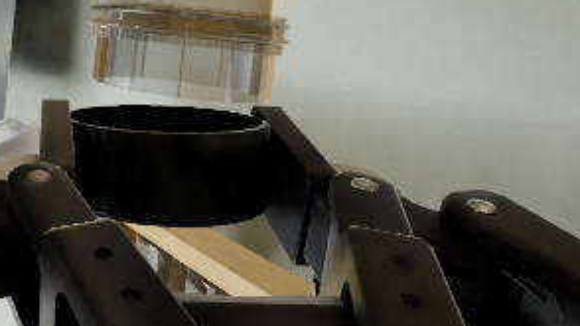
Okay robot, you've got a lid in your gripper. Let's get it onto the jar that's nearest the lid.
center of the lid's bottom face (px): (162, 116)
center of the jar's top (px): (179, 89)
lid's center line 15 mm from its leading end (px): (161, 177)
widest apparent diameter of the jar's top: 178 px
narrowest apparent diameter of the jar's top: 15 px
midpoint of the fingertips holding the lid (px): (154, 133)
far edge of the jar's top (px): (179, 82)
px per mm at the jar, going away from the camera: 0.4
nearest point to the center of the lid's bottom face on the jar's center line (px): (175, 116)
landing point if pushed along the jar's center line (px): (165, 88)
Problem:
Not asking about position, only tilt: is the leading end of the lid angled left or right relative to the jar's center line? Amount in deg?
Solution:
left, 5.4°
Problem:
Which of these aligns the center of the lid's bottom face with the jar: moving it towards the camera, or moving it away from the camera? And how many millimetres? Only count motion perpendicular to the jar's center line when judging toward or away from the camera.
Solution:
Can't tell exactly from this view: somewhere between 1 mm towards and 23 mm away. I'd look again from closer, or from another side.
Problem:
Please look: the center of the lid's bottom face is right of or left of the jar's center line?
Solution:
left
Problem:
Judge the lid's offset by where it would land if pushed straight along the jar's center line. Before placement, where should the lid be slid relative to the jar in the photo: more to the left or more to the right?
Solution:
It should be slid more to the right.
